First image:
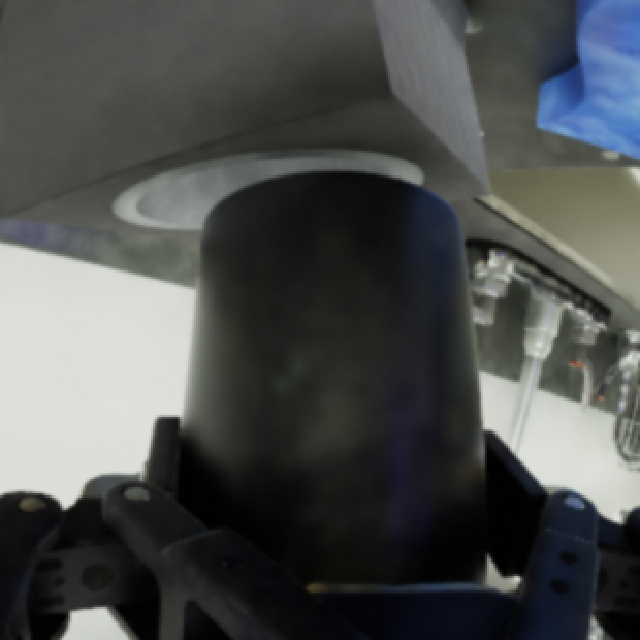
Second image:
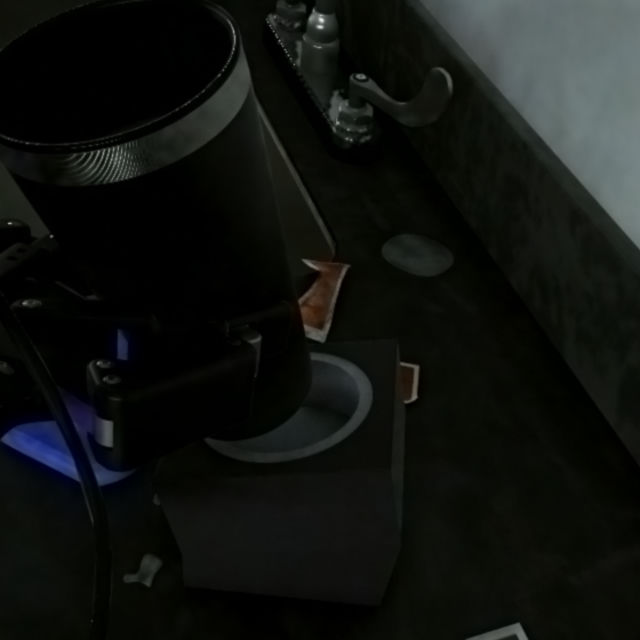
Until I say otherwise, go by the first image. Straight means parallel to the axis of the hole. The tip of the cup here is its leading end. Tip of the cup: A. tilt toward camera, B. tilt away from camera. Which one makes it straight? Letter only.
A
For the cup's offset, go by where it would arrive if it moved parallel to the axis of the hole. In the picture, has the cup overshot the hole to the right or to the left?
It has overshot to the right.
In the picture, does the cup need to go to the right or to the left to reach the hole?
It needs to go to the left.
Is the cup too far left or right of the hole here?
right
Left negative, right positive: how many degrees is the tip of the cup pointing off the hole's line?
5.8°
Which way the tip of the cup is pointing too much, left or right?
It points too much to the right.
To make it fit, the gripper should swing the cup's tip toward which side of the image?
Left
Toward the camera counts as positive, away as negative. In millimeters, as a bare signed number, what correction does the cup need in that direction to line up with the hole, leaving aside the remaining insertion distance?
-7
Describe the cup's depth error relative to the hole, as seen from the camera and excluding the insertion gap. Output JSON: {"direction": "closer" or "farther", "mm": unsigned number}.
{"direction": "closer", "mm": 7}
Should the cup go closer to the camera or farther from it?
Farther
